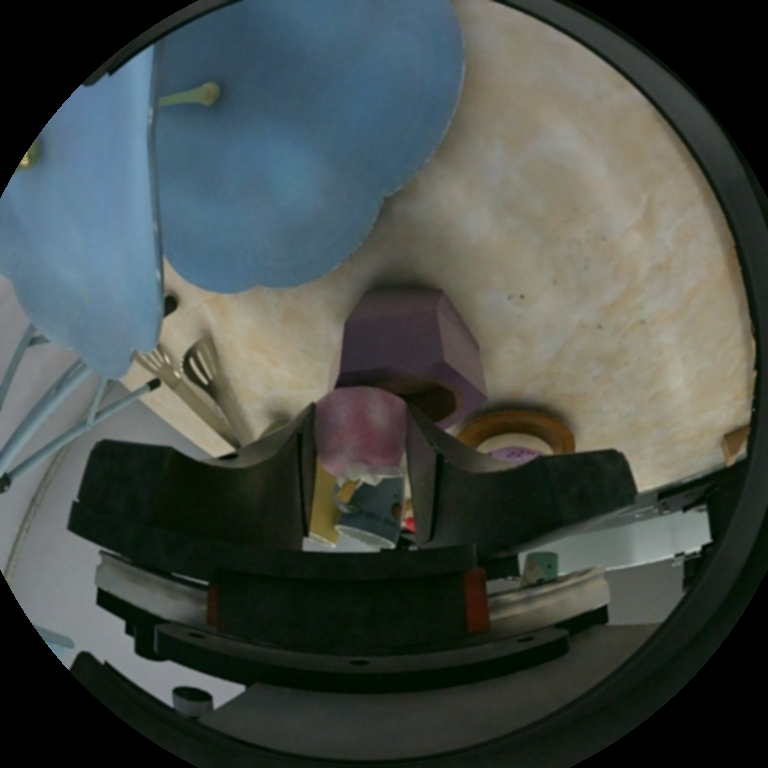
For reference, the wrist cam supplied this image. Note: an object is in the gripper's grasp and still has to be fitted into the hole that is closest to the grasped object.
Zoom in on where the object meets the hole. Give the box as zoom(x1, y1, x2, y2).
zoom(230, 230, 600, 600)
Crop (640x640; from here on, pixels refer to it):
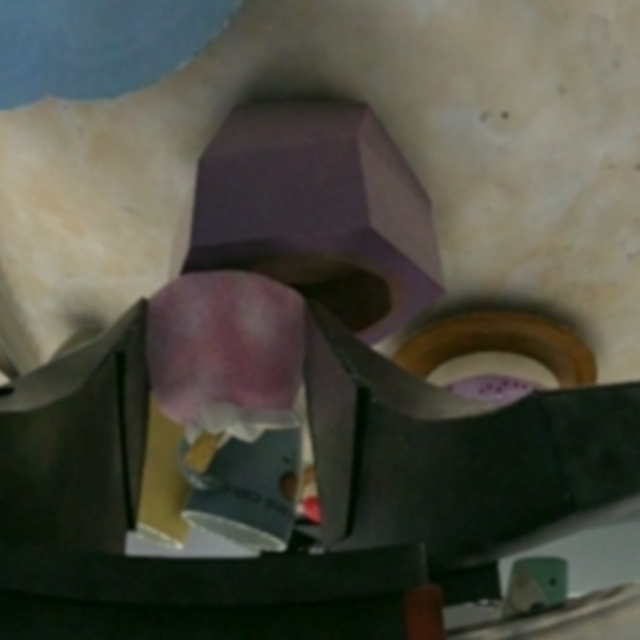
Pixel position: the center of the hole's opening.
(301, 308)
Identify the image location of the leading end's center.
(226, 317)
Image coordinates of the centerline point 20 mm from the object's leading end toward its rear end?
(225, 375)
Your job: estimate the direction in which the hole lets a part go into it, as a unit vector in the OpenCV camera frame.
[0.00, -0.86, 0.51]
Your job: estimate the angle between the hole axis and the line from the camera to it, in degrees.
64.3
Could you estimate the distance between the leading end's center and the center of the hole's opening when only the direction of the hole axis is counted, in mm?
3.8
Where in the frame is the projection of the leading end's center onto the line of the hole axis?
(301, 319)
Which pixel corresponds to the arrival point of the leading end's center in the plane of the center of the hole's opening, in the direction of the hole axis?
(227, 307)
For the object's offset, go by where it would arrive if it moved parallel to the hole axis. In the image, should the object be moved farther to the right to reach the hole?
Yes
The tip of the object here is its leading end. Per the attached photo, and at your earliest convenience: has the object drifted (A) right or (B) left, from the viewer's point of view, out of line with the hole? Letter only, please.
B
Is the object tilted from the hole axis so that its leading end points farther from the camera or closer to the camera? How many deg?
5.9° farther
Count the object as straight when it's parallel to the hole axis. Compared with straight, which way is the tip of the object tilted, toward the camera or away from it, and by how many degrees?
Away from the camera, 5.9°
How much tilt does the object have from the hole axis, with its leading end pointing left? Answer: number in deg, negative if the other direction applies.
1.1
